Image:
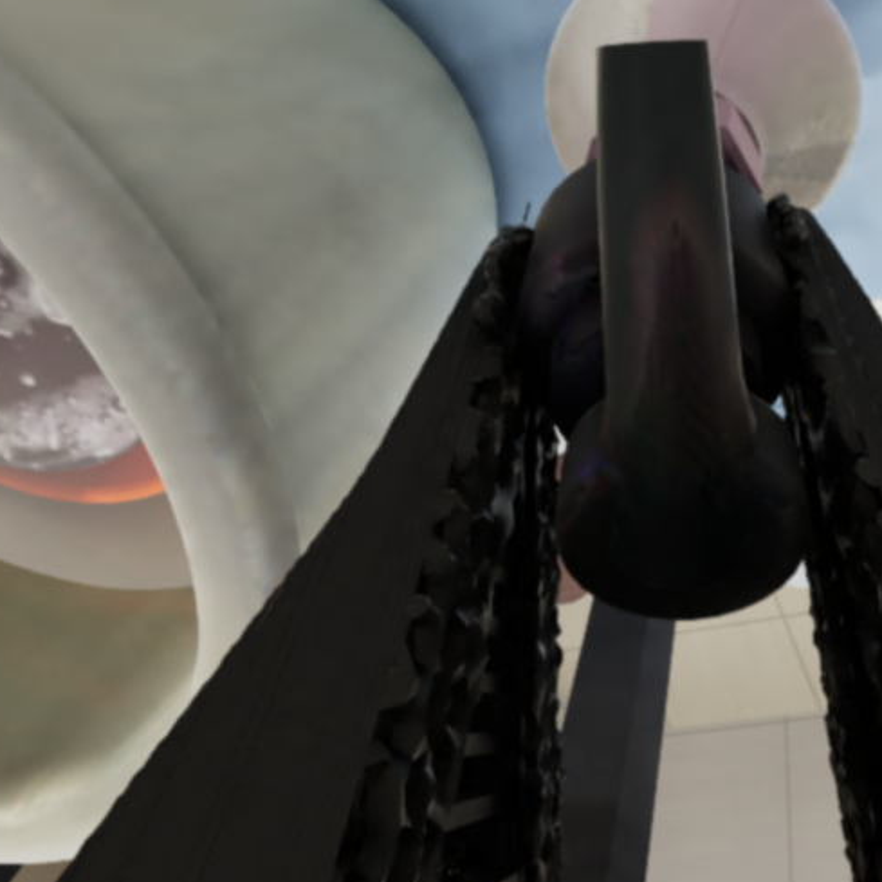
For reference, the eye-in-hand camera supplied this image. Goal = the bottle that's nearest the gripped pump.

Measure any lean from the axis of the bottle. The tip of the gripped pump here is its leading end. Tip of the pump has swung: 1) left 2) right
1

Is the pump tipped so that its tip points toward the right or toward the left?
Its tip points toward the left.

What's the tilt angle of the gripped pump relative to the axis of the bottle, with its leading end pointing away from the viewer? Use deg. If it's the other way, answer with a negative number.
-5

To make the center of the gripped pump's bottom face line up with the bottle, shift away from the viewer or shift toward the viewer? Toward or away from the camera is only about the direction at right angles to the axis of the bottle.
Toward

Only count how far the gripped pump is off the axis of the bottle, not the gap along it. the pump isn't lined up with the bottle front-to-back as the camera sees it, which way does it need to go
forward, toward the camera

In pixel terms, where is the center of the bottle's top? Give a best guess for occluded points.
(666, 198)

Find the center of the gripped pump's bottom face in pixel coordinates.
(656, 259)

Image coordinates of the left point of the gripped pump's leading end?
(531, 234)

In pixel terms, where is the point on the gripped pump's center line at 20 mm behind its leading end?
(658, 369)

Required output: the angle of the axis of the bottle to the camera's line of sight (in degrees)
22

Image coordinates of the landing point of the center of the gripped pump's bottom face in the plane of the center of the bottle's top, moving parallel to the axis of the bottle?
(666, 224)

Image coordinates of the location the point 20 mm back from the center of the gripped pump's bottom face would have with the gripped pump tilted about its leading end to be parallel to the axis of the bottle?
(630, 348)
